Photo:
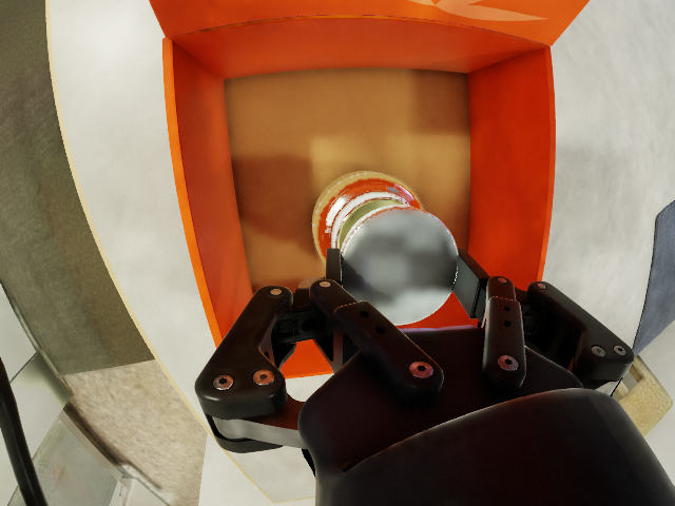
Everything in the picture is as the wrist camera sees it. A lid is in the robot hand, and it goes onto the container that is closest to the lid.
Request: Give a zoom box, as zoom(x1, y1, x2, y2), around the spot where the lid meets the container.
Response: zoom(280, 130, 500, 350)
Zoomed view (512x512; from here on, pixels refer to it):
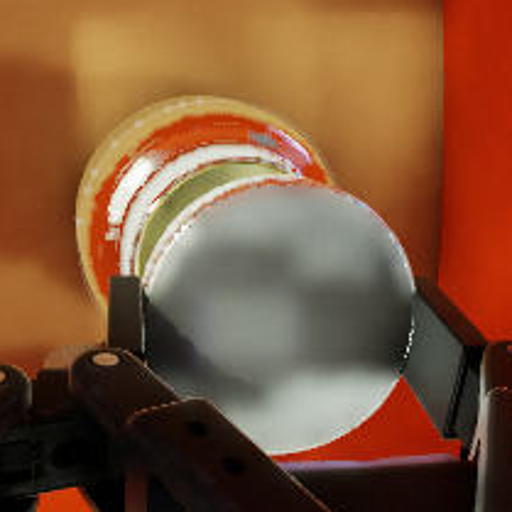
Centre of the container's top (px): (238, 264)
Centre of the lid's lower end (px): (273, 309)
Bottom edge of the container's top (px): (233, 363)
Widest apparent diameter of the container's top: 216 px
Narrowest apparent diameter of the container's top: 197 px
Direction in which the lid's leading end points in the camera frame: [0.00, -0.19, 0.98]
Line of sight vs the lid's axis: 16.8 degrees
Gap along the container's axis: 28.1 mm
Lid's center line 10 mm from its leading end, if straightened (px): (287, 325)
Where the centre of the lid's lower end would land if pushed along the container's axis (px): (242, 272)
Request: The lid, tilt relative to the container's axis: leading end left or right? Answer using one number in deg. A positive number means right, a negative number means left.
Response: 7.6
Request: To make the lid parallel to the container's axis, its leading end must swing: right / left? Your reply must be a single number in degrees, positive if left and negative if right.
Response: 7.6
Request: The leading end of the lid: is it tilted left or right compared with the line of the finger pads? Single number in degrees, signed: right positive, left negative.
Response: 0.5
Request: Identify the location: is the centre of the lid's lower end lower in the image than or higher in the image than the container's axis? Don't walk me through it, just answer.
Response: Lower
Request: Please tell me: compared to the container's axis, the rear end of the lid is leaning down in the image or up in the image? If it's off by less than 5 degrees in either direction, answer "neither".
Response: Up
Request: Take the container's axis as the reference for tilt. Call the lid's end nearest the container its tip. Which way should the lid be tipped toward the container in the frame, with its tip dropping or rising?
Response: rising
